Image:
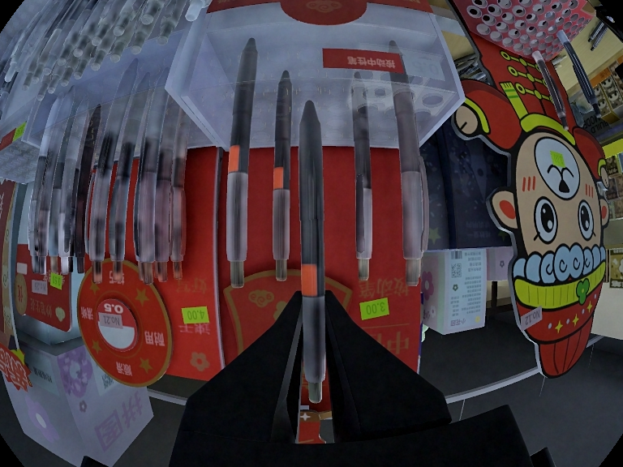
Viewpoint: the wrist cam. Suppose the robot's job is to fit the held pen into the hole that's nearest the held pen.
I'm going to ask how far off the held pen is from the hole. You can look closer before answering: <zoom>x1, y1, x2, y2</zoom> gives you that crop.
<zoom>250, 50, 380, 180</zoom>
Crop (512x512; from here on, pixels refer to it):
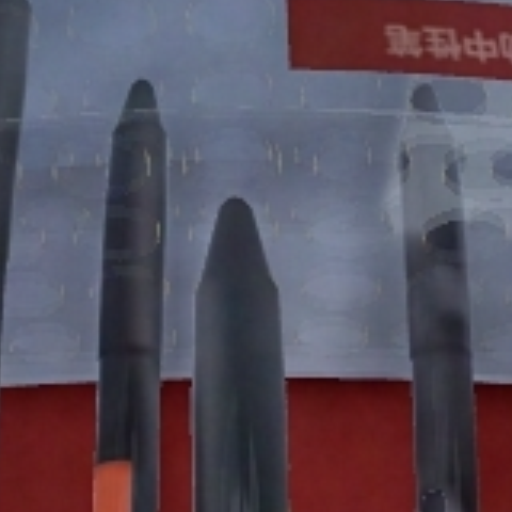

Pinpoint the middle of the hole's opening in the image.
(231, 167)

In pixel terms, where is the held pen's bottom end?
(234, 201)

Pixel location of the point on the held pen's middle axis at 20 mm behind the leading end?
(237, 344)

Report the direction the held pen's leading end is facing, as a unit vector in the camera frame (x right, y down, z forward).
[-0.02, -1.00, 0.05]

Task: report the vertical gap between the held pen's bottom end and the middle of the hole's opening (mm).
10 mm

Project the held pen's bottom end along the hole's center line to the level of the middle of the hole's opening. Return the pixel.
(234, 142)

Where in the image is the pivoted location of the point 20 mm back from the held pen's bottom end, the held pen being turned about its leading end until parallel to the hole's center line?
(236, 341)

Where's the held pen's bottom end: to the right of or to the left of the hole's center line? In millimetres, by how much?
0 mm

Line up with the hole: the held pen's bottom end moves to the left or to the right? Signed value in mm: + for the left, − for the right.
0

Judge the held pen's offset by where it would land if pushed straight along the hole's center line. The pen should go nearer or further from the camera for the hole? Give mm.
Further, 5 mm.

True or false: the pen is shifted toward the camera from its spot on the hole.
True

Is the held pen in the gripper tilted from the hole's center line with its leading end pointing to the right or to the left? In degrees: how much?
left, 0.5°

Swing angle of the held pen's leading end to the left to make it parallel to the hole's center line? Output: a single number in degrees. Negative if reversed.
-0.5

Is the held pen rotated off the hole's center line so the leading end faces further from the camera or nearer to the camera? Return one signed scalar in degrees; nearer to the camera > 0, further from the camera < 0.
2.7

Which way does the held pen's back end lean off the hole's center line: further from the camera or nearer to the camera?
further
